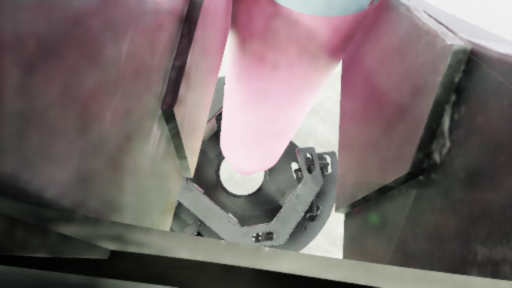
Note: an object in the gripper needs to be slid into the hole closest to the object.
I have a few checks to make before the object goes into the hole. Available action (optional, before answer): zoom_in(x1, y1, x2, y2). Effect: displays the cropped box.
zoom_in(180, 100, 290, 210)
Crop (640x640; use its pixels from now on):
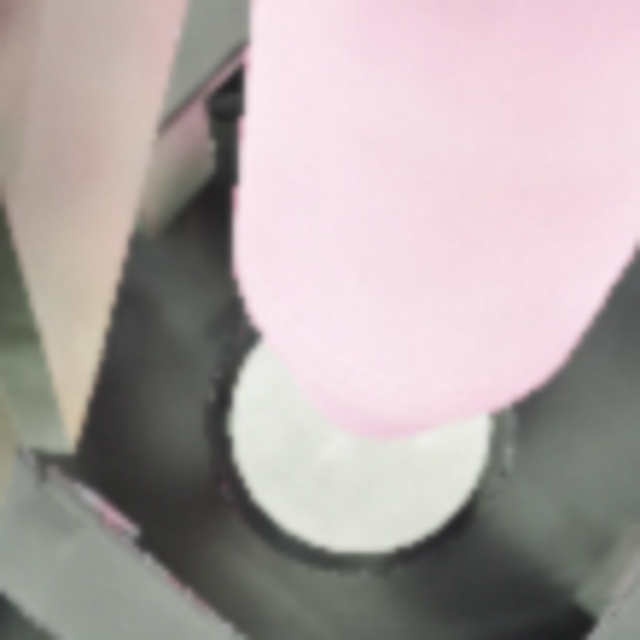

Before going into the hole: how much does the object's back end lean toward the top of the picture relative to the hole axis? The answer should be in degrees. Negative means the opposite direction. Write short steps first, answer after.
Lower end at [379, 363]
50 mm back along its center line: [436, 192]
If it were straight, that would be at [412, 296]
The difference has a component of 105.8 px toward the top of the picture
At about 12.22 px/mm, that's 105.8 / 12.22 = 8.7 mm
Its back end leans asin(8.7 / 50) = 10° that way, so its lower end points toward the bottom of the picture
Answer: +10

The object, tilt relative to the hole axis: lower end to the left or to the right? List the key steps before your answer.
Lower end at [379, 363]
50 mm back along its center line: [436, 192]
If it were straight, that would be at [412, 296]
The difference has a component of 24.4 px to the right
At about 12.34 px/mm, that's 24.4 / 12.34 = 2.0 mm
Its back end leans asin(2.0 / 50) = 2° that way, so its lower end points to the left
Answer: left

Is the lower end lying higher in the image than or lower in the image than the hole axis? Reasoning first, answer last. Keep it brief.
Lower end at [379, 363], hole at [358, 420]
Gap along the axis ≈ 11.2 mm
Pushed straight in, it lands at [373, 374]
Its miss has a component of 46.2 px toward the top of the picture
Scale that way ≈ 9.5 px/mm
Offset = 46.2 / 9.5 = 4.9 mm
Answer: higher

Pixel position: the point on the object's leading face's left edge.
[295, 361]

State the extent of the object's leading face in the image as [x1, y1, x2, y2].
[296, 284, 462, 443]

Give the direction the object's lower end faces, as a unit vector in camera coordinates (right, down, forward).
[-0.12, 0.32, 0.94]
